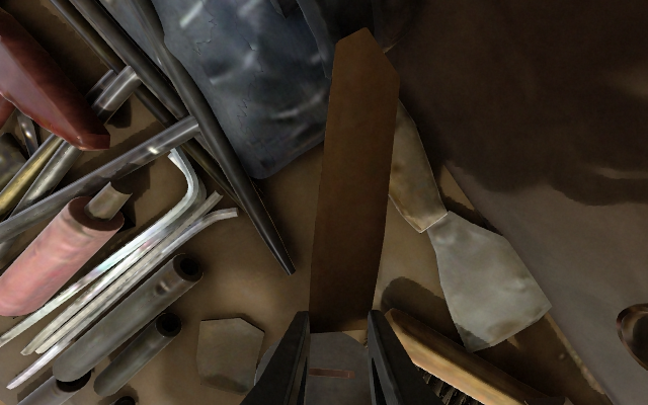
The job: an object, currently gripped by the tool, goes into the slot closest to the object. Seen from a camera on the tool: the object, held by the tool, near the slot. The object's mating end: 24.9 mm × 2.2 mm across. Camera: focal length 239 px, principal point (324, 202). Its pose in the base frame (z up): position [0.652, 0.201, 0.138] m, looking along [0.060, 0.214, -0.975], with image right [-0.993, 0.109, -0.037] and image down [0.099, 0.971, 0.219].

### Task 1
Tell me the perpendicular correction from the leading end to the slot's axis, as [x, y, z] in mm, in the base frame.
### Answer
[6.2, -1.1, -2.9]
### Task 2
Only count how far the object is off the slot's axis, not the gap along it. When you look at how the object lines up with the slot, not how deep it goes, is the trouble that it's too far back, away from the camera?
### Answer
No
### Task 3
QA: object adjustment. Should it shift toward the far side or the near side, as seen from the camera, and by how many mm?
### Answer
Far side, 3 mm
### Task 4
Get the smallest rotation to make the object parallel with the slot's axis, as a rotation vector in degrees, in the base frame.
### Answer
[15, -3, -1]
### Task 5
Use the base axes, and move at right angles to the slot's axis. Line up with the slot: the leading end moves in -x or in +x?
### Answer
+x
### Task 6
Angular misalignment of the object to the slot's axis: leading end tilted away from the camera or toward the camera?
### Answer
Away
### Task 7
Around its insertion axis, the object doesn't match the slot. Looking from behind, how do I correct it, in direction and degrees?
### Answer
Clockwise by 6°
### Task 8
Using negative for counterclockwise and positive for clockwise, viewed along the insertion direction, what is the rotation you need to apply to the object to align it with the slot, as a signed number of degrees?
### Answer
+6°
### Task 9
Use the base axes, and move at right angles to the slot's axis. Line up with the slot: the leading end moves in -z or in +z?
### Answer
-z
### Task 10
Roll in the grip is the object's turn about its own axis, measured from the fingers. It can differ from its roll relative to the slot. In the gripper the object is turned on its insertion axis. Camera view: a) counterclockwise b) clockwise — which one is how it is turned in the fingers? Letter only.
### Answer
a
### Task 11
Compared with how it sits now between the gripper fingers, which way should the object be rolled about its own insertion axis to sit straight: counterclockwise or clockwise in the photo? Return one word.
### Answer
clockwise
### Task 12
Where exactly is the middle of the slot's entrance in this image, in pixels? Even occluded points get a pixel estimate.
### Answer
(319, 372)
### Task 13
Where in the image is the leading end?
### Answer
(337, 331)
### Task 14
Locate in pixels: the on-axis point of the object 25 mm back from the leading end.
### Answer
(342, 287)
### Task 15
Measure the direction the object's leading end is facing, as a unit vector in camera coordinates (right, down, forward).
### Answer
[-0.04, 0.88, 0.47]
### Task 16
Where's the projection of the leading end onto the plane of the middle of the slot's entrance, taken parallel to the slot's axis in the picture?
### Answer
(333, 379)
